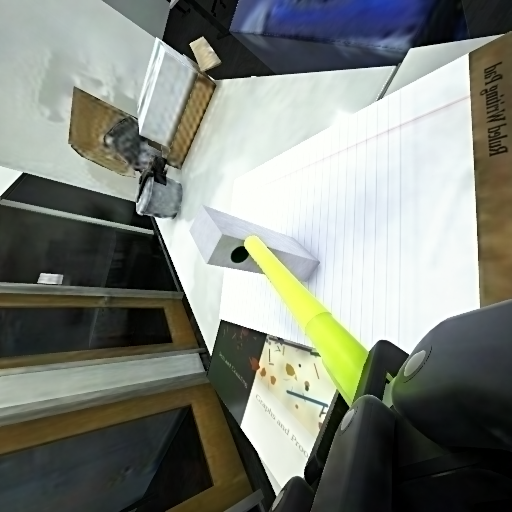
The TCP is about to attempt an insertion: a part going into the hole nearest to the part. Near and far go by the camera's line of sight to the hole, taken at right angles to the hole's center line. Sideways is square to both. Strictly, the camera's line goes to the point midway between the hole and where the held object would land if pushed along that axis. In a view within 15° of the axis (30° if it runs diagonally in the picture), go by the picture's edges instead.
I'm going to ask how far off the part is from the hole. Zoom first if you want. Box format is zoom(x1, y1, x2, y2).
zoom(180, 170, 310, 300)
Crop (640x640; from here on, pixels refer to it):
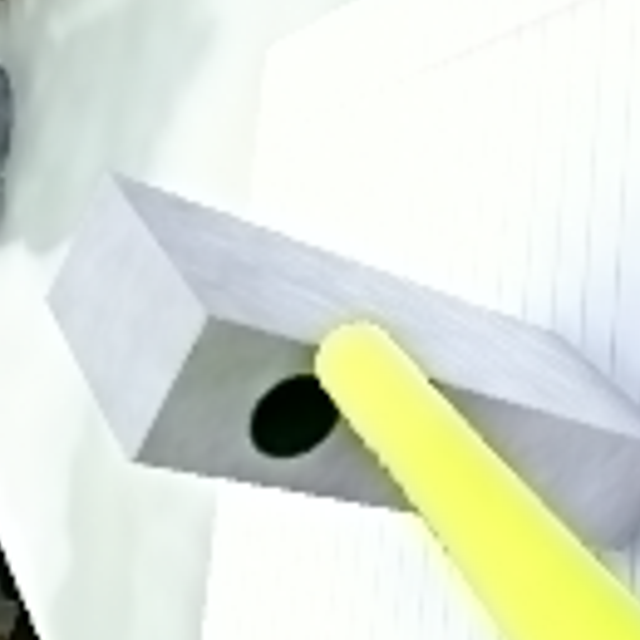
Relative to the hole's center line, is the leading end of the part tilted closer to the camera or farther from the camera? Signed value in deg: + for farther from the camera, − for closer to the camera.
8
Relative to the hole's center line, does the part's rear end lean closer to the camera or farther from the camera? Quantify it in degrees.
Closer, 8 degrees
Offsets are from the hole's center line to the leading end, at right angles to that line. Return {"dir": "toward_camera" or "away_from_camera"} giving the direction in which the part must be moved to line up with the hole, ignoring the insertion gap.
{"dir": "away_from_camera"}
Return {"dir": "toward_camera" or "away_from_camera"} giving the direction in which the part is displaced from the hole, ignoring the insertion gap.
{"dir": "toward_camera"}
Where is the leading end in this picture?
[349, 354]
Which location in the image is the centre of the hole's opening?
[295, 417]
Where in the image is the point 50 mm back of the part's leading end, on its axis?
[528, 575]
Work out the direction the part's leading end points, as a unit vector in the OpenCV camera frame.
[-0.37, -0.48, 0.79]
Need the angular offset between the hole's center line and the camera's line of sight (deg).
43 degrees
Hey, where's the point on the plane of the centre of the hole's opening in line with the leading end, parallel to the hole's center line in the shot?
[327, 327]
